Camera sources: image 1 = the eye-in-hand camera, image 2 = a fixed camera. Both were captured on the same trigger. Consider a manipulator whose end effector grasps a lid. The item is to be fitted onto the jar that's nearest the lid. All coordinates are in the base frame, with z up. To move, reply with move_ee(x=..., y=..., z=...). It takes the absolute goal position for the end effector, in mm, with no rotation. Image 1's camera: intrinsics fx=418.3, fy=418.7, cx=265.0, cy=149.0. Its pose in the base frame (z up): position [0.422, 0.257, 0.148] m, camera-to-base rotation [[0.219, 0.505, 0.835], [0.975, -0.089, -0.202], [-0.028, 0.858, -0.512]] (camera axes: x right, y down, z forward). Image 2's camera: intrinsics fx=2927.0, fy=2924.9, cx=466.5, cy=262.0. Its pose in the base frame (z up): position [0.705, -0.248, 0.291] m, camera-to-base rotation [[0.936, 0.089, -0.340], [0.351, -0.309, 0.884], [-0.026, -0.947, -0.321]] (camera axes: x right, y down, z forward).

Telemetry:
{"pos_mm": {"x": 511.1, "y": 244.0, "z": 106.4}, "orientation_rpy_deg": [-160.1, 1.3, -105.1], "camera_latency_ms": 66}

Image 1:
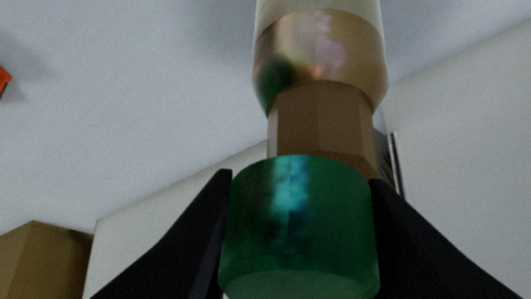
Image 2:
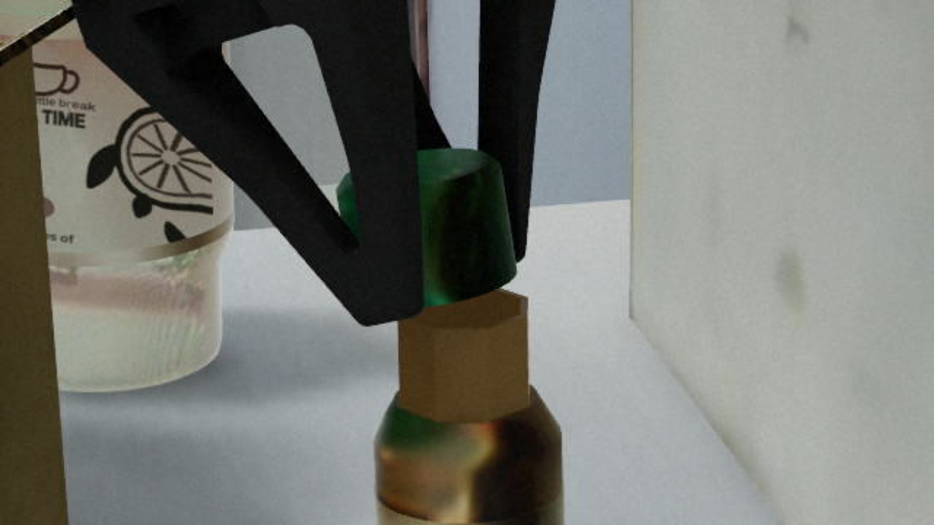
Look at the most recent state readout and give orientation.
[-160.1, 1.3, -105.1]

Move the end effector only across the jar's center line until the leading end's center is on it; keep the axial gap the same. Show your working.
Now at {"x": 511.1, "y": 244.0, "z": 106.4}
Move by {"x": 3.6, "y": 4.8, "z": 0.0}
x: 511.1 + 3.6 = 514.7
y: 244.0 + 4.8 = 248.8
z: 106.4 + 0.0 = 106.4
Final answer: move_ee(x=514.7, y=248.8, z=106.4)

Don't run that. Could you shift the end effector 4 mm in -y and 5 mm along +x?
move_ee(x=516.1, y=240.0, z=106.4)
